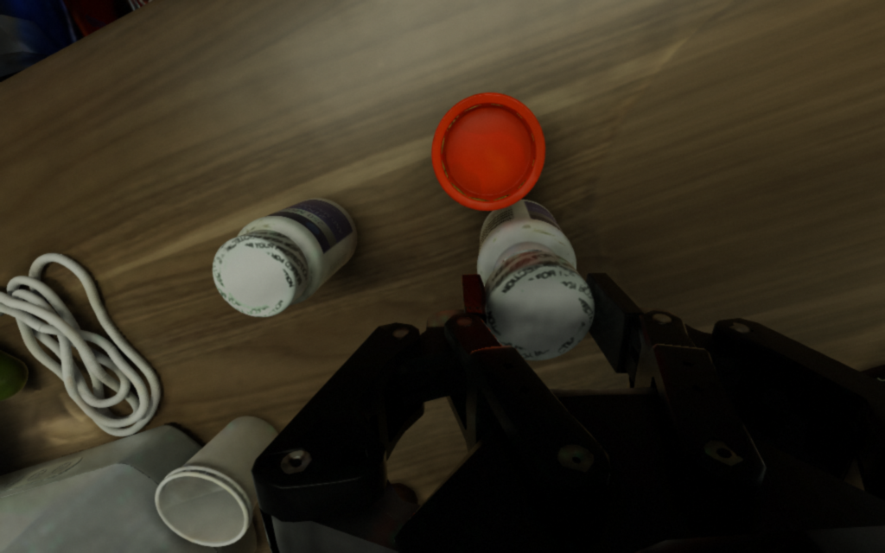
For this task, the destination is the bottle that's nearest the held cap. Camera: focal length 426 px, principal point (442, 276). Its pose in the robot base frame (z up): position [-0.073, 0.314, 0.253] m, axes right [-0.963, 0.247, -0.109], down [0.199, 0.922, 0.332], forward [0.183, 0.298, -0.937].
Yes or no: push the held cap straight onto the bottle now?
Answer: No. Tilt the held cap's back end 5° left and 6° to the near side, pivoting on its leading end. Then slide it straight on.

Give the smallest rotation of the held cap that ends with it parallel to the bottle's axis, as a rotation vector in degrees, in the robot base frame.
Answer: [6, 5, 0]

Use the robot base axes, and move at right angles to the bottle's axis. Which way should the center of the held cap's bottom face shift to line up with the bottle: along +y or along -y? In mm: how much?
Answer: +y, 0.3 mm

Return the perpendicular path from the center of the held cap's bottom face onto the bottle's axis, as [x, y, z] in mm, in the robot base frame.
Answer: [-0.1, 0.3, 0.0]

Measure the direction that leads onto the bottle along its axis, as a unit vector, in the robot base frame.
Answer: [0.00, 0.00, -1.00]

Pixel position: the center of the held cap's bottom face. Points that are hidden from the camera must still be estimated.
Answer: (531, 295)

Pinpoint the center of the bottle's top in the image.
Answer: (529, 285)

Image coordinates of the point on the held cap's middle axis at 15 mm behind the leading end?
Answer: (539, 314)

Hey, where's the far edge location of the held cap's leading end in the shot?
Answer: (540, 335)

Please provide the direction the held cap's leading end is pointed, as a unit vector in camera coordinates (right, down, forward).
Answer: [0.00, -0.41, 0.91]

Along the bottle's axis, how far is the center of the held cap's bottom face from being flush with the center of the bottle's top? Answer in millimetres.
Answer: 12.3 mm

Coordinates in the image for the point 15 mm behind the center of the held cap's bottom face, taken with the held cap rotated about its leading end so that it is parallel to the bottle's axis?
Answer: (535, 311)

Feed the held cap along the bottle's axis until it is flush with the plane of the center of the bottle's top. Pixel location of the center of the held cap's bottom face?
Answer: (529, 284)
